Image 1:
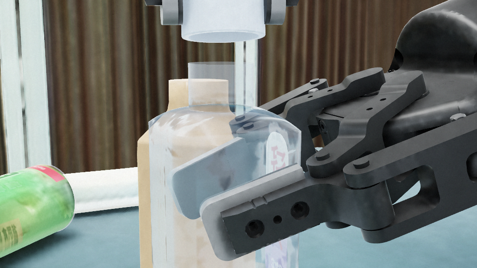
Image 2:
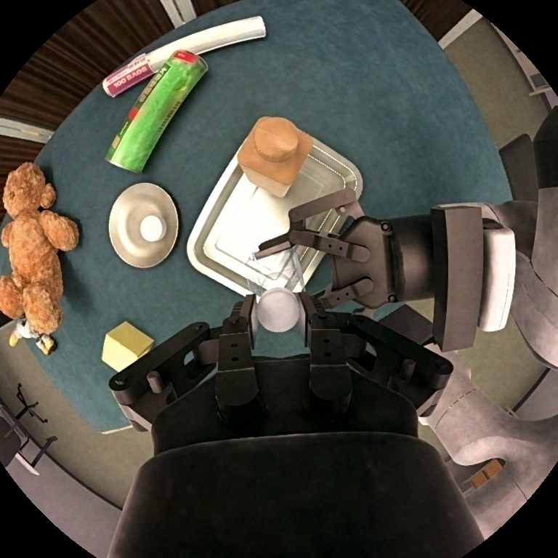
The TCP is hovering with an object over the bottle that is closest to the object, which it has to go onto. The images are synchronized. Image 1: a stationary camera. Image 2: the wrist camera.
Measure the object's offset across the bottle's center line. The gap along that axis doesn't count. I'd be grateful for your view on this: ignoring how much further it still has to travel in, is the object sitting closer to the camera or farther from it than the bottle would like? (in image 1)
closer
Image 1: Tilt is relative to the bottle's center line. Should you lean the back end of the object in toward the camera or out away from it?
toward
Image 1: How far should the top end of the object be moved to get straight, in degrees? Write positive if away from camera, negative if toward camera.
-8.0°
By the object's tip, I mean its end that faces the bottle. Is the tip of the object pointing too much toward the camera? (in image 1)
Yes
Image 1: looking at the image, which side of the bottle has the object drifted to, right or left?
right
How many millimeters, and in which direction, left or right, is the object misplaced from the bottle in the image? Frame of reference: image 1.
1.2 mm, right
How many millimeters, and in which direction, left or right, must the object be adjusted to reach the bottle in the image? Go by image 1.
1.2 mm, left
